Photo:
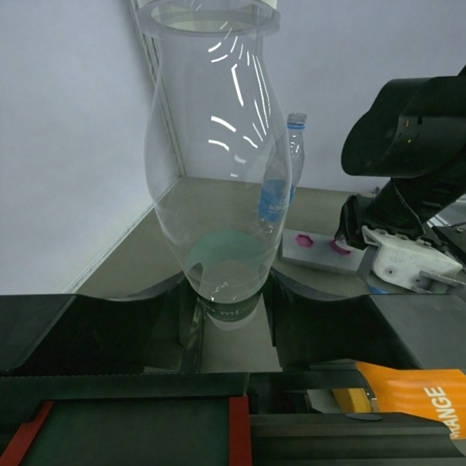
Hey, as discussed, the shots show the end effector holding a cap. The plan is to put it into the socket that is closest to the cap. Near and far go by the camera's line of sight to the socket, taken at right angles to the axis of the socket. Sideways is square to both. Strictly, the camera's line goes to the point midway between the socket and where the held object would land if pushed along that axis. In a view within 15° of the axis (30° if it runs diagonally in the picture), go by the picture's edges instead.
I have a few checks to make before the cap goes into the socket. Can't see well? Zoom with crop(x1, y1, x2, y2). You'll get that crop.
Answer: crop(290, 210, 390, 310)
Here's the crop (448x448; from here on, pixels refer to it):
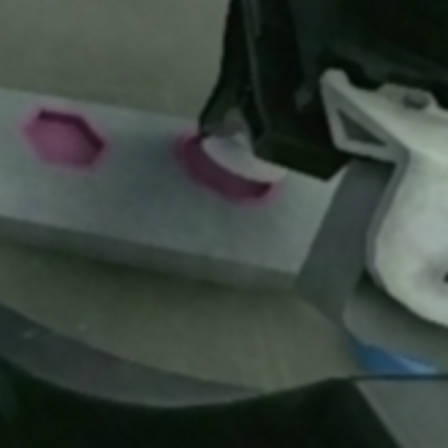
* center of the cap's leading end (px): [242, 156]
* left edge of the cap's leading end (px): [204, 136]
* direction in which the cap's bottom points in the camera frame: [-0.09, 0.79, 0.60]
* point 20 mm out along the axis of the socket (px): [252, 137]
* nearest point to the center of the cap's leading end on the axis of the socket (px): [233, 157]
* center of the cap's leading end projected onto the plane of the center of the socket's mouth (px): [234, 164]
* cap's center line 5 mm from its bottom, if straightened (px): [248, 149]
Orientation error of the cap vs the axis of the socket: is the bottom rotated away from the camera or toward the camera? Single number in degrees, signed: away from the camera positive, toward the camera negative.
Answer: -10
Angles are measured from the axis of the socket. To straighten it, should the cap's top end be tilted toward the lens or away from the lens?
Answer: Toward the lens, 10 degrees.
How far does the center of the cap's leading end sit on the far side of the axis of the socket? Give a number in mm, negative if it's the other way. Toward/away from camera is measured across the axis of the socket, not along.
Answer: +3.7
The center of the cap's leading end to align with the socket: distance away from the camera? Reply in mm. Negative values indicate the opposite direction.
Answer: -3.7
